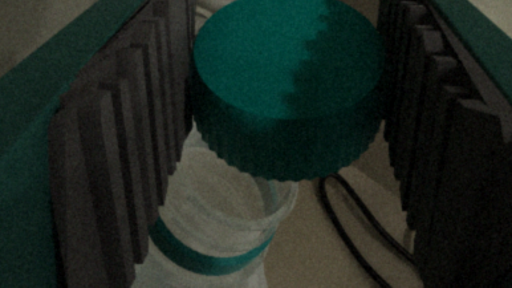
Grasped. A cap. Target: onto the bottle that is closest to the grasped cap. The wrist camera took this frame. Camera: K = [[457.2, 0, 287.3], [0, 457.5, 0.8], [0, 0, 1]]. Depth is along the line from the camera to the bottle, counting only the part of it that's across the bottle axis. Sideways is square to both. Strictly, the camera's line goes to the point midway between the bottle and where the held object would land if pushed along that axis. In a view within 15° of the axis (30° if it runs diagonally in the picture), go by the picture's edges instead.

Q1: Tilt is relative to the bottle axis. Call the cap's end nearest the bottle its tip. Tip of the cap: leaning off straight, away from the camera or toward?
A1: Away
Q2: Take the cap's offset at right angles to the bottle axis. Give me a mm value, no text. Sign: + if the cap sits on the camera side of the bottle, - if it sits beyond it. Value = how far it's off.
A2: 3
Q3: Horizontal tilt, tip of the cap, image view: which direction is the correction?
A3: Left
